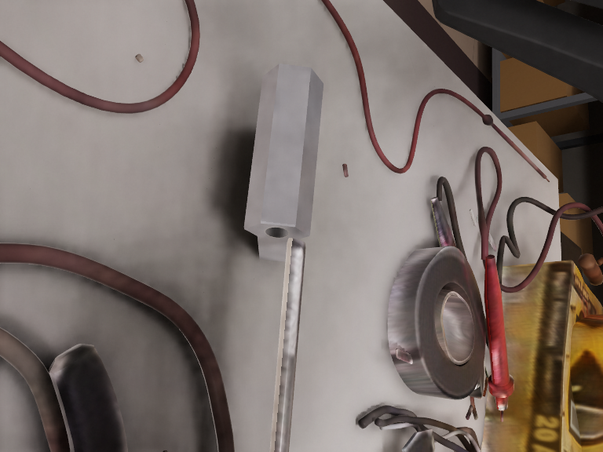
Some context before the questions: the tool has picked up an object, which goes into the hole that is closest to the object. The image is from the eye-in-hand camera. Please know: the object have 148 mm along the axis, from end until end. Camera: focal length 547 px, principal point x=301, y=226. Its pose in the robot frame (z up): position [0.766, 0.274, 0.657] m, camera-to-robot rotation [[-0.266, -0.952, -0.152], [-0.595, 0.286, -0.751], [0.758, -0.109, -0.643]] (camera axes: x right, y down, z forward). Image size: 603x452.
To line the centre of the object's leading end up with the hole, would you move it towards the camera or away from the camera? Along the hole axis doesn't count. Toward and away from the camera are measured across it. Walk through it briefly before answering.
Leading end at x=296, y=237, hole at x=276, y=232
Gap along the axis ≈ 1.6 mm
Pushed straight in, it lands at x=296, y=232
Its miss has a component of 1.9 px towards the camera
Scale that way ≈ 0.84 px/mm
Offset = 1.9 / 0.84 = 2.3 mm
Answer: Away
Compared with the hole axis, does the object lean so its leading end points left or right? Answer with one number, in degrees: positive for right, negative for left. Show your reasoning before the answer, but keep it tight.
Leading end at x=296, y=237
50 mm back along its center line: x=281, y=411
If it were straight, that would be at x=279, y=412
The difference has a component of 2.6 px right
At about 3.58 px/mm, that's 2.6 / 3.58 = 0.7 mm
Its tail end leans asin(0.7 / 50) = 1° that way, so its leading end points left
Answer: -1
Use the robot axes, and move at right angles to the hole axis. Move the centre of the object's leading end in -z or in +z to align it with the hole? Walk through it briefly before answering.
Move right ≈ -6.0 mm, along [-0.37, -0.58, 0.73]
Move away from the camera ≈ 2.3 mm, along [-0.39, -0.62, -0.69]
z: -6.0 × 0.73 + 2.3 × -0.69 = -6.0 mm
Answer: -z
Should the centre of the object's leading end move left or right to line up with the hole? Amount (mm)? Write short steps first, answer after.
Leading end at x=296, y=237, hole at x=276, y=232
Gap along the axis ≈ 1.6 mm
Pushed straight in, it lands at x=296, y=232
Its miss has a component of 19.9 px right
Scale that way ≈ 3.3 px/mm
Offset = 19.9 / 3.3 = 6.0 mm
Answer: Left, 6.0 mm
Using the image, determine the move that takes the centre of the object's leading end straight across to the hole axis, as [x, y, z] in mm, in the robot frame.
[1.3, 2.1, -6.0]
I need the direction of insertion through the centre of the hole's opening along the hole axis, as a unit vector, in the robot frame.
[0.85, -0.53, 0.00]
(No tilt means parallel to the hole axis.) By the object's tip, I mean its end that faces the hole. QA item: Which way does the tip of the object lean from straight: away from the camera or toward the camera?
The tip leans 5° toward the camera.
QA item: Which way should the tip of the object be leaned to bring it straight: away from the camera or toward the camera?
The tip should be leaned 5° away from the camera.
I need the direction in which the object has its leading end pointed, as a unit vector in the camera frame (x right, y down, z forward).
[0.08, -0.98, 0.19]
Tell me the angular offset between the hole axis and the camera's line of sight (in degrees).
75°
